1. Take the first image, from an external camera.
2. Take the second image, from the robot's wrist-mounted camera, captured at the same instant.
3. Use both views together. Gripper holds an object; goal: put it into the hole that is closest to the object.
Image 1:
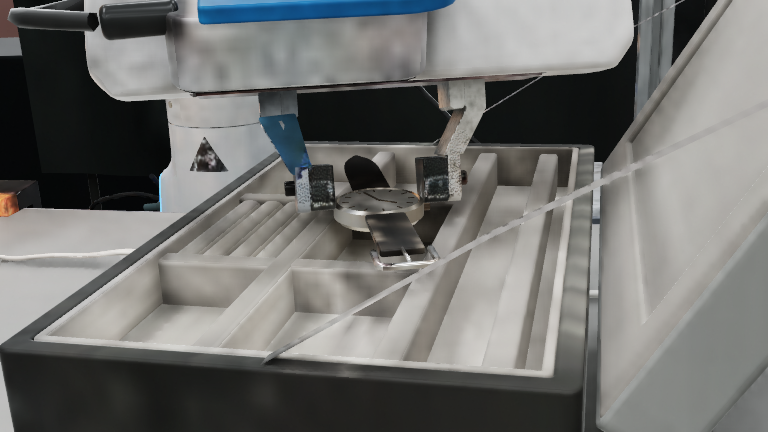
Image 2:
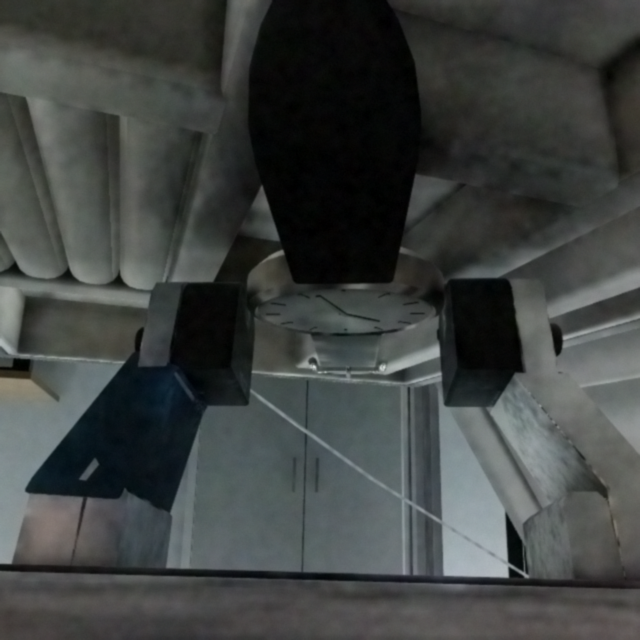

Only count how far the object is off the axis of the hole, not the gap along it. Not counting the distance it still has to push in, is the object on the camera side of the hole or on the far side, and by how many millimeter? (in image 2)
On the camera side, 3.6 mm.

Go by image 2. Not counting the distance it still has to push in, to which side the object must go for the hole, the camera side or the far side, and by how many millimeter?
To the far side, 3.6 mm.
